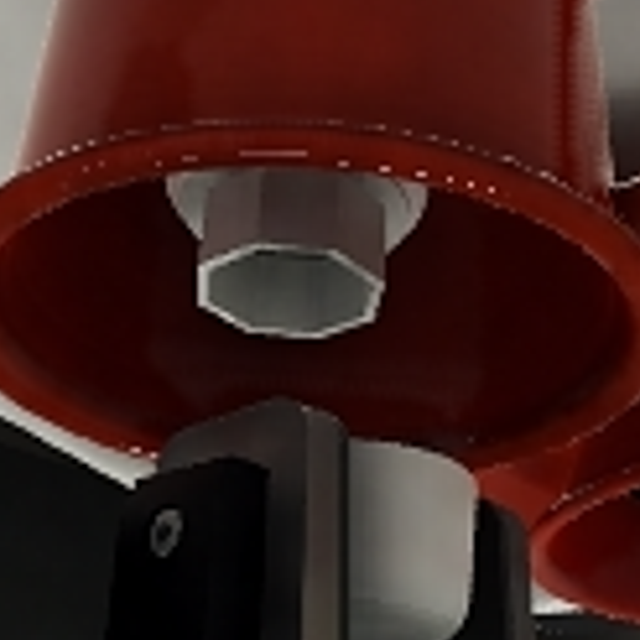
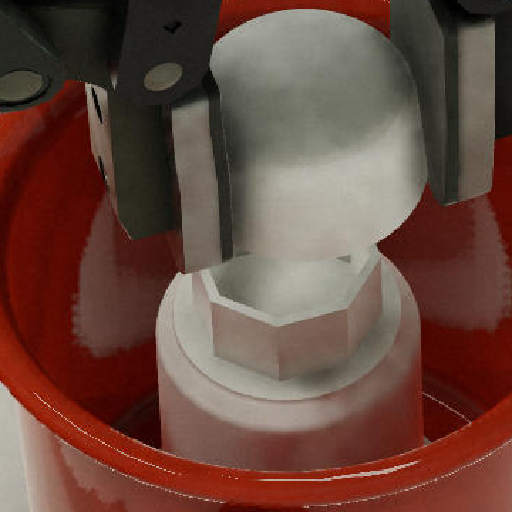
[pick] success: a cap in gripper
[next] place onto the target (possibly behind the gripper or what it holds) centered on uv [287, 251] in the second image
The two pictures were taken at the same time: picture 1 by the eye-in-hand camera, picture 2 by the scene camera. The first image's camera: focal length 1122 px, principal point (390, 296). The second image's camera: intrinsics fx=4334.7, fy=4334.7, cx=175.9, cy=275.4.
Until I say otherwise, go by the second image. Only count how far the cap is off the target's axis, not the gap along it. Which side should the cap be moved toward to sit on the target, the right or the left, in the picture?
left

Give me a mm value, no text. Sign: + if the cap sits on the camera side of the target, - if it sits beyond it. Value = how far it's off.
10.1

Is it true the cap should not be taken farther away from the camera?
No

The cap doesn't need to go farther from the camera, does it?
Yes, it does.
